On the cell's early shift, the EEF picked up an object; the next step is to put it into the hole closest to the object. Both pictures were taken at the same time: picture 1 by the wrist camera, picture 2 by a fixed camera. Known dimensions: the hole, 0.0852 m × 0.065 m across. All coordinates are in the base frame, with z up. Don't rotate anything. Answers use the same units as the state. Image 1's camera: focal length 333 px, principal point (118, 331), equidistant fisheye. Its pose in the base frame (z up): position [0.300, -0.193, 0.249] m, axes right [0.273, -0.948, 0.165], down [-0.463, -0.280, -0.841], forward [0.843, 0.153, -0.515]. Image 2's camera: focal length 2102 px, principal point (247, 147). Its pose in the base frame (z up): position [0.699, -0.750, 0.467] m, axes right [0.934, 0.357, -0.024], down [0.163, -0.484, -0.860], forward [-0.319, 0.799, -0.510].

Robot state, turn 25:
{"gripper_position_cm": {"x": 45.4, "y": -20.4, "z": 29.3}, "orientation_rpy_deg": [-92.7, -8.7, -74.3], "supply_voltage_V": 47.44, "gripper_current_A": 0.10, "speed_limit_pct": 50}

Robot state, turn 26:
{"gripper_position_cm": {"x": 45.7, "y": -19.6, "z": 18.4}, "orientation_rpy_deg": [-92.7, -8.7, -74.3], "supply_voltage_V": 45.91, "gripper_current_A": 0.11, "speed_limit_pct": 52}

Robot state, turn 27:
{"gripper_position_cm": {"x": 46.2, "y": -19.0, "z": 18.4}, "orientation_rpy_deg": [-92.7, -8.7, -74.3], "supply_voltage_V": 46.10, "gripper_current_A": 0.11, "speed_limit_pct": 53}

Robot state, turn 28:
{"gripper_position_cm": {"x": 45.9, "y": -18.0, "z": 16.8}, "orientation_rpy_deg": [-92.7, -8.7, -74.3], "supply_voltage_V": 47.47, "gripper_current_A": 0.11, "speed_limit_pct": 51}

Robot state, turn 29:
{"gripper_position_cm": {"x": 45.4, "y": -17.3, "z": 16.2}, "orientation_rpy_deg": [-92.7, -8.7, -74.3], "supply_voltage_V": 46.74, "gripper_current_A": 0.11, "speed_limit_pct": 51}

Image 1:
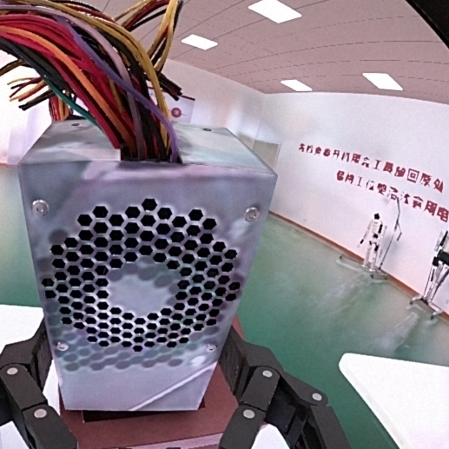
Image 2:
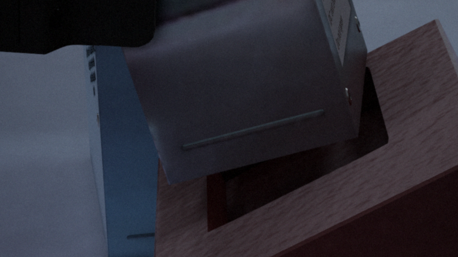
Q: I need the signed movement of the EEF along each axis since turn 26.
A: {"x": -0.3, "y": 2.3, "z": -2.2}

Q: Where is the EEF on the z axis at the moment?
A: 16.2 cm

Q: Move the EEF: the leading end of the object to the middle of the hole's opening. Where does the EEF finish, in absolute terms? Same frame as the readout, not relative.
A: {"x": 46.3, "y": -17.8, "z": 15.5}

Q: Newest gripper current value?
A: 0.11 A
